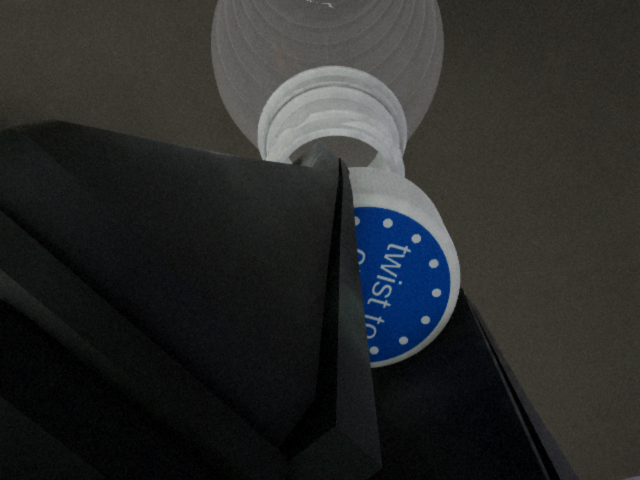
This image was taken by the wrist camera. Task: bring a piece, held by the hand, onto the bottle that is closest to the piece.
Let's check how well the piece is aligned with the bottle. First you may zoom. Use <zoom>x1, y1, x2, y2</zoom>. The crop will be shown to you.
<zoom>160, 50, 500, 390</zoom>
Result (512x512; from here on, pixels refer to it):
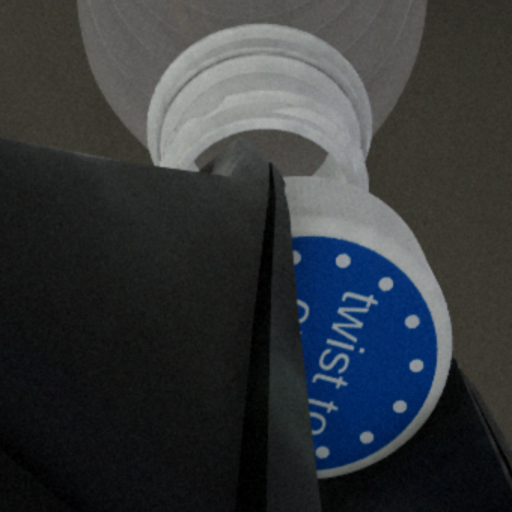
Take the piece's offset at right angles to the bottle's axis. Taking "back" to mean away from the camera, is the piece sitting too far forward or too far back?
too far back
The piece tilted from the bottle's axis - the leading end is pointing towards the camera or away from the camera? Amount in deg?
15.8 degrees away
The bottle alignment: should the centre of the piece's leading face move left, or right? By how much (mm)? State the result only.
3 mm left
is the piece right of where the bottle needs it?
yes
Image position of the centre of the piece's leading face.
(300, 302)
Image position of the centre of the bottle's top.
(263, 207)
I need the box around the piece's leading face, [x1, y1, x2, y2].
[170, 175, 430, 418]
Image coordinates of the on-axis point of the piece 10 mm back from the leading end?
(305, 337)
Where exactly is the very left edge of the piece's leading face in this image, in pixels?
(171, 315)
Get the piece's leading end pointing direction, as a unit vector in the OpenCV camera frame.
[0.00, -0.35, 0.94]
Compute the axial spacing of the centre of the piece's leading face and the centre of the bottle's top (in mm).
15
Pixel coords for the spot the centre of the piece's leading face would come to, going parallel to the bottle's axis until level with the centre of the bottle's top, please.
(291, 232)
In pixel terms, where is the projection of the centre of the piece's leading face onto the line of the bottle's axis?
(269, 277)
